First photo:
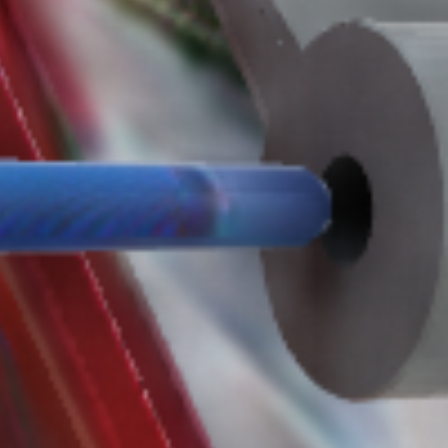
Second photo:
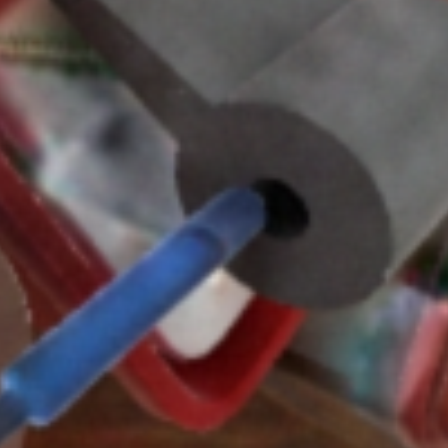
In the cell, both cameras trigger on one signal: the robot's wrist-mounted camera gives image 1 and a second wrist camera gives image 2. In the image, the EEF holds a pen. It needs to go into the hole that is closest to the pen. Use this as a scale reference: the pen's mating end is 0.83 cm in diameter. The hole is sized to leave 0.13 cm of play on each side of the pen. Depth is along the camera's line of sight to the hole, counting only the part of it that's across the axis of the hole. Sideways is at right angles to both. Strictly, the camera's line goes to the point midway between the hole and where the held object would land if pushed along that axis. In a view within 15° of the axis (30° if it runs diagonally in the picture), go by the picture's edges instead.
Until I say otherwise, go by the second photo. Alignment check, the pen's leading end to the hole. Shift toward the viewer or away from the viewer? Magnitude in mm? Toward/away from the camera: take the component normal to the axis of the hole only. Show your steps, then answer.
The second photo: leading end at [250, 203], hole at [275, 209]
The first photo: leading end at [320, 206], hole at [344, 211]
Let g be the gap along the axis, d the offset away from the second photo's camera, and s the offset downward in the second photo
s ≈ -3.3 mm
In the second photo it looks 2.0 mm out along the axis: 0.69 g + 0.72 d + 0.01 s = 2.0
In the first photo it looks -0.5 mm across the axis (down is positive): 0.73 d + 0.68 s = -0.5
Solving: g = 0.5 mm, d = 2.4 mm
=> Toward, 2.4 mm
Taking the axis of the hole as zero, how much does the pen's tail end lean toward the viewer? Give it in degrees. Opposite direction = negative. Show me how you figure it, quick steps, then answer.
Leading end at [250, 203]
50 mm back along its center line: [41, 383]
If it were straight, that would be at [47, 385]
The difference has a component of 3.0 px away from the viewer
At about 4.06 px/mm, that's 3.0 / 4.06 = 0.7 mm
Its tail end leans asin(0.7 / 50) = 1° that way, so its leading end points toward the viewer
=> -1
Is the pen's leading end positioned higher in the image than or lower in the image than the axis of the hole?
Higher
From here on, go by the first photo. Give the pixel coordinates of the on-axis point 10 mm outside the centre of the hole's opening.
[251, 211]
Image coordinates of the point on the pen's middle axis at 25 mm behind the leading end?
[81, 206]
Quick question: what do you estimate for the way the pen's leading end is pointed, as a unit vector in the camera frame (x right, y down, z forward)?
[0.91, 0.04, 0.41]
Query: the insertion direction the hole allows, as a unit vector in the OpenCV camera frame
[0.90, 0.04, 0.43]
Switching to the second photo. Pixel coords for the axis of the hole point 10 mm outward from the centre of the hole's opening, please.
[241, 241]
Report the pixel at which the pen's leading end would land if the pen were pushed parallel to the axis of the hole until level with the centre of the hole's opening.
[251, 201]
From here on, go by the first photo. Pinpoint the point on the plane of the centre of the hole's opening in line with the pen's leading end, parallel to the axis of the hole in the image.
[323, 206]
